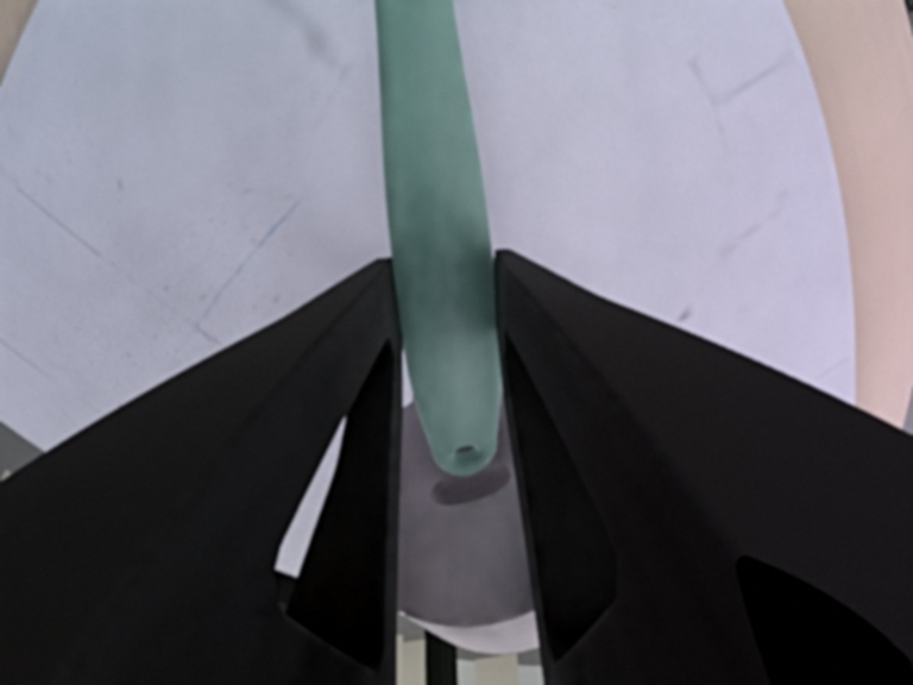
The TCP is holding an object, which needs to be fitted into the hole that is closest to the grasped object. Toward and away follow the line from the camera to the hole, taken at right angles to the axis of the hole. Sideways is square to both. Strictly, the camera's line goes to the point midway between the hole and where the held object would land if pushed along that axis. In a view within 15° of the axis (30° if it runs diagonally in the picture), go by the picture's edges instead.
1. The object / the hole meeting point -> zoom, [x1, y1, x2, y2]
[260, 130, 690, 560]
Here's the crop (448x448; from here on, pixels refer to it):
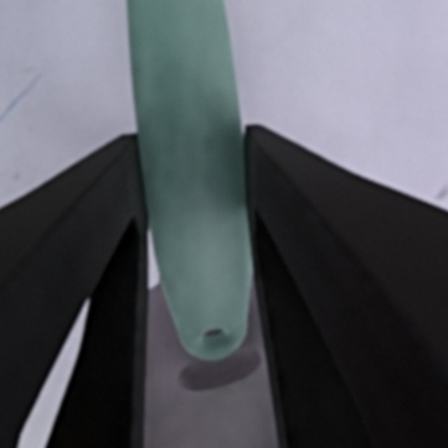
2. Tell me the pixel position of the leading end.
[215, 356]
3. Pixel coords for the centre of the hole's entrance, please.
[219, 369]
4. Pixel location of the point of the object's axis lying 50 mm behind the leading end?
[192, 152]
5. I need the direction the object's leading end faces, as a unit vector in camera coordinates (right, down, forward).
[0.09, 0.85, 0.52]
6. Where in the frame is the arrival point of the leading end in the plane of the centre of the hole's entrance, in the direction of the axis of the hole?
[218, 361]
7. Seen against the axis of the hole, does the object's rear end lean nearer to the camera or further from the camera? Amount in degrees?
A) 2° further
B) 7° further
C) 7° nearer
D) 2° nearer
B
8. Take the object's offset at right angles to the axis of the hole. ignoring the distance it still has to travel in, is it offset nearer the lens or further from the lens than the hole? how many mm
further from the lens, 2 mm
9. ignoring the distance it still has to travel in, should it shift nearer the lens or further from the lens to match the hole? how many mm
nearer the lens, 2 mm
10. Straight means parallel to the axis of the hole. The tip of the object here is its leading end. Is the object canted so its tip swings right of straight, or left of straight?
Left
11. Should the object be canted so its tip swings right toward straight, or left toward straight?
Right
